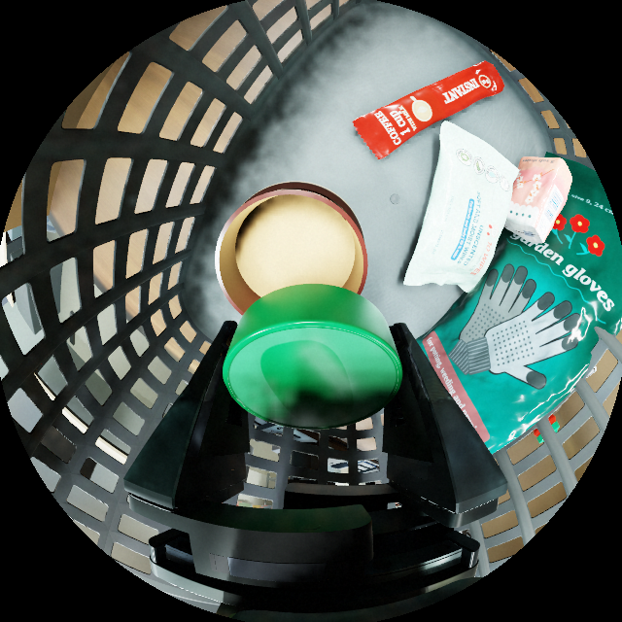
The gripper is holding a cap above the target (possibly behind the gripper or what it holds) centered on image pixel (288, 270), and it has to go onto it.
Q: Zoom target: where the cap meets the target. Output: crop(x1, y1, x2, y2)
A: crop(70, 90, 410, 430)
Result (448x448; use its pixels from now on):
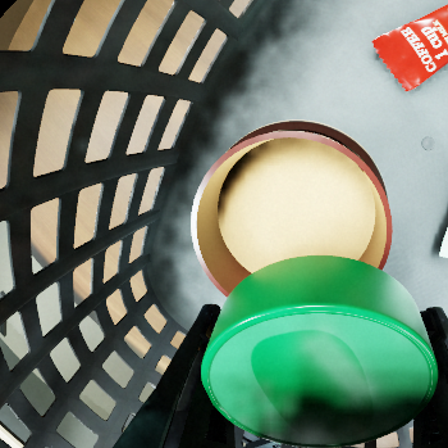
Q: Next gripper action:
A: Tilt the cap's rear end 3 deg towards the camera, pivoting on its leading end. Move the cap 12.9 mm left and 33.6 mm towards the camera. Then guide it straight on.
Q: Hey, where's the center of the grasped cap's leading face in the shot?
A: x=319, y=347
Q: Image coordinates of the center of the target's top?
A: x=288, y=237
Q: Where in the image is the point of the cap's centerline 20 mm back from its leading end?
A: x=319, y=399
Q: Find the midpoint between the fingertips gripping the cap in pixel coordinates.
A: x=320, y=317
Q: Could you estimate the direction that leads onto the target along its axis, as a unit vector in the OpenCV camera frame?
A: [0.02, -0.52, 0.85]
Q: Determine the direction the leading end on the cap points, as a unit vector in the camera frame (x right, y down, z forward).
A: [0.02, -0.57, 0.82]
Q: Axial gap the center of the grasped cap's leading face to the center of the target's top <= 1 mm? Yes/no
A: No
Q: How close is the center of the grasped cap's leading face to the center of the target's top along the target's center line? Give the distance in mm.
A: 6.9 mm
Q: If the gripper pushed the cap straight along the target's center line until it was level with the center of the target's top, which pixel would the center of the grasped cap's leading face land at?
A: x=320, y=334
